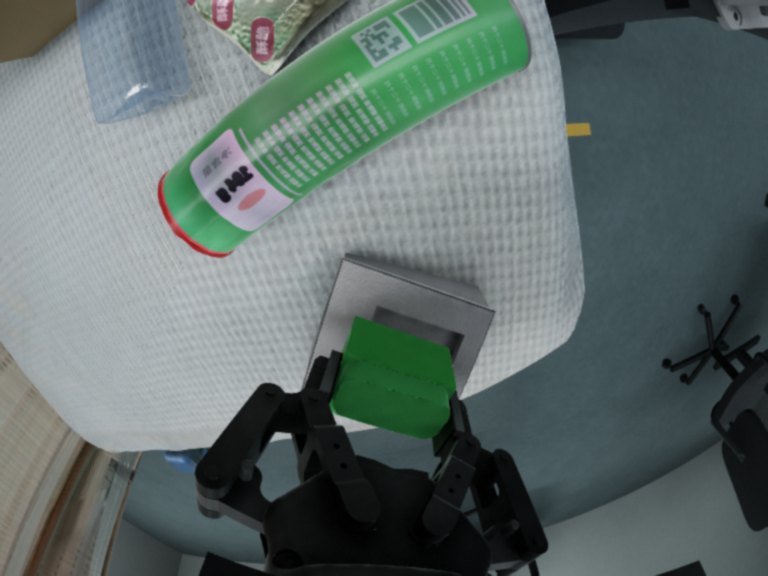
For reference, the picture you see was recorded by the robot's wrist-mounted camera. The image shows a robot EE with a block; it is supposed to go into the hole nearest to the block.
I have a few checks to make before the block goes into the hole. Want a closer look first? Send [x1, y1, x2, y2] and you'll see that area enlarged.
[290, 210, 540, 460]
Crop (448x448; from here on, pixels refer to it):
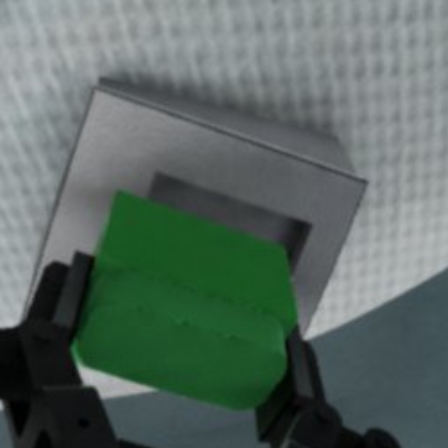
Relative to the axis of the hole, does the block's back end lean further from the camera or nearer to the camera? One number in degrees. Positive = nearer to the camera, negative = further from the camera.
-16
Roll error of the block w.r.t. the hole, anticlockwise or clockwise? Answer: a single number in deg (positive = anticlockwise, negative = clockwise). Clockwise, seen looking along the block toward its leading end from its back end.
-2
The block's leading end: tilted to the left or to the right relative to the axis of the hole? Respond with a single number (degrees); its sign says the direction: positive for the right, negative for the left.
+2
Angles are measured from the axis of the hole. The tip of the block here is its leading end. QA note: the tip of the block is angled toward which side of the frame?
Right
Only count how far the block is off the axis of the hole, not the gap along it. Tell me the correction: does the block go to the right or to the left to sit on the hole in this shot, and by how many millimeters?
To the right, 13.1 millimeters
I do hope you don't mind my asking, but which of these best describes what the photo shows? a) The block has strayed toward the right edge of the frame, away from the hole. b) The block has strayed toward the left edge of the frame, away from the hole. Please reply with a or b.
b
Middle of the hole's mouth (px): (208, 271)
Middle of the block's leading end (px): (172, 284)
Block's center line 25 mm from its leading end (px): (169, 330)
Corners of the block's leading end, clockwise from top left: (117, 189), (285, 247), (219, 361), (69, 315)
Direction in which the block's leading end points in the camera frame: [0.05, -0.40, 0.92]
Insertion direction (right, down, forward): [0.02, -0.12, 0.99]
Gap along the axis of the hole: 14.1 mm
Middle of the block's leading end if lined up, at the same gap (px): (209, 284)
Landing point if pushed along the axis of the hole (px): (173, 271)
